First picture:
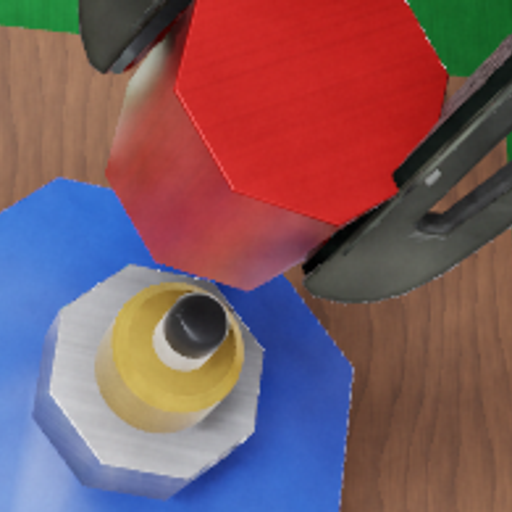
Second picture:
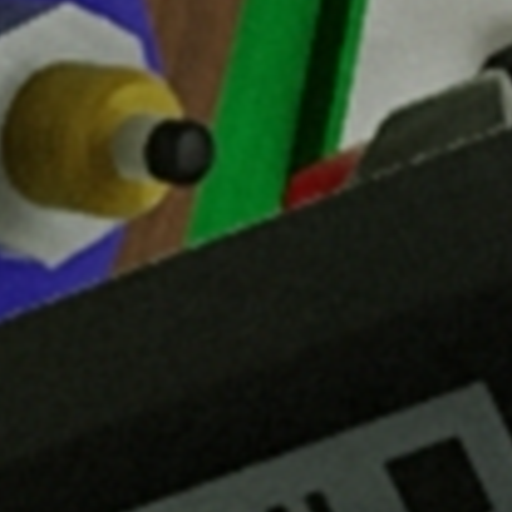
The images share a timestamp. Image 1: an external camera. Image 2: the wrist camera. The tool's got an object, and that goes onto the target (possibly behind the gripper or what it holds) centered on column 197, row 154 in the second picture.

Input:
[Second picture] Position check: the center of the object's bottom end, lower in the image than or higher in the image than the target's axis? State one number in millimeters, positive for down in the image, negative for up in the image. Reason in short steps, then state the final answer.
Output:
Leading end at [354, 275], target at [197, 154]
Gap along the axis ≈ 22.2 mm
Pushed straight on, it lands at [195, 246]
Its miss has a component of 91.3 px down in the image
Scale that way ≈ 10.08 px/mm
Offset = 91.3 / 10.08 = 9.1 mm
=> 9.1
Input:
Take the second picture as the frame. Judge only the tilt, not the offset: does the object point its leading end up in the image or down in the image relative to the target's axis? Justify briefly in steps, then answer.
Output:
Leading end at [354, 275]
10 mm back along its center line: [432, 278]
If it were straight, that would be at [431, 290]
The difference has a component of 11.9 px up in the image
At about 10.98 px/mm, that's 11.9 / 10.98 = 1.1 mm
Its tail end leans asin(1.1 / 10) = 6° that way, so its leading end points down in the image
=> Down
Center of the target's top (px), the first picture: [201, 318]
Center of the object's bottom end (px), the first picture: [228, 166]
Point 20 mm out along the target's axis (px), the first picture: [251, 259]
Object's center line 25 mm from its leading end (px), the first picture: [308, 88]
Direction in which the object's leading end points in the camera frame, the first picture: [-0.34, 0.16, 0.93]
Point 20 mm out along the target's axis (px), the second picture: [339, 175]
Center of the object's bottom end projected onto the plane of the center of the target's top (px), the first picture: [176, 241]
